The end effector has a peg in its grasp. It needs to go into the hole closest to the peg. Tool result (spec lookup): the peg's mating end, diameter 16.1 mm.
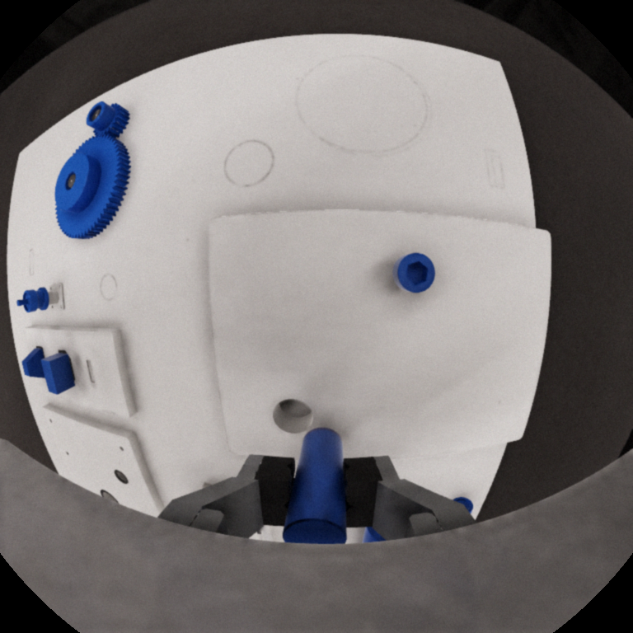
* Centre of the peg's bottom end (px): (322, 443)
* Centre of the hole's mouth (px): (292, 417)
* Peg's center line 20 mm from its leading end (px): (320, 472)
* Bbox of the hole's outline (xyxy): [272, 399, 312, 433]
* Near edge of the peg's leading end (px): (325, 427)
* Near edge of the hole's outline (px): (295, 399)
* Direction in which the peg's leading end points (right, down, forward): [0.06, -0.07, 1.00]

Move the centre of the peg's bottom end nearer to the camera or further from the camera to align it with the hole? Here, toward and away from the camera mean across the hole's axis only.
Nearer

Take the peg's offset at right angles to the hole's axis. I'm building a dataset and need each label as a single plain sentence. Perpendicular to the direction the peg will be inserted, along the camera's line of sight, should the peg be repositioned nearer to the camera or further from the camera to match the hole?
It should be repositioned nearer to the camera.

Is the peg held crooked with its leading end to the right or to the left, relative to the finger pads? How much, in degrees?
2° right

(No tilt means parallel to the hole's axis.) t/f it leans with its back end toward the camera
true
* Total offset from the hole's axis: 15.1 mm
